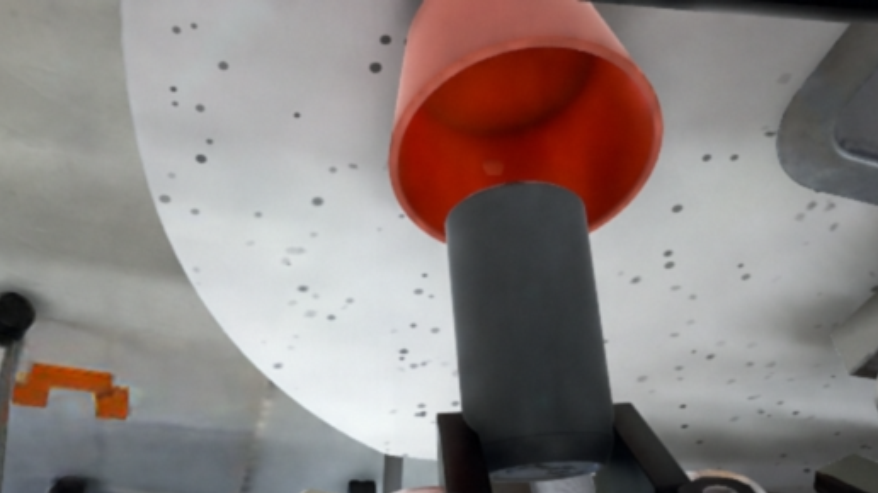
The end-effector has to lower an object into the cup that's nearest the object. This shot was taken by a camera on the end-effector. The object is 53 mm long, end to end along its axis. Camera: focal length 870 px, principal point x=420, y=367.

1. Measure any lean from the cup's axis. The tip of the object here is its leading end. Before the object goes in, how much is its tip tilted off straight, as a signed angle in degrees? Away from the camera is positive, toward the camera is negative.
-19°
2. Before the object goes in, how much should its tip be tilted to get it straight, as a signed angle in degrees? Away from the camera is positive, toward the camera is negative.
+19°
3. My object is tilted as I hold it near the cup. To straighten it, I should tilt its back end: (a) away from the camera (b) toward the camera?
b
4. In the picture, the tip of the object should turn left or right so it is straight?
left
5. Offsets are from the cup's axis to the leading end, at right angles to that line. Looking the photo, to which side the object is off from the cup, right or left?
Left
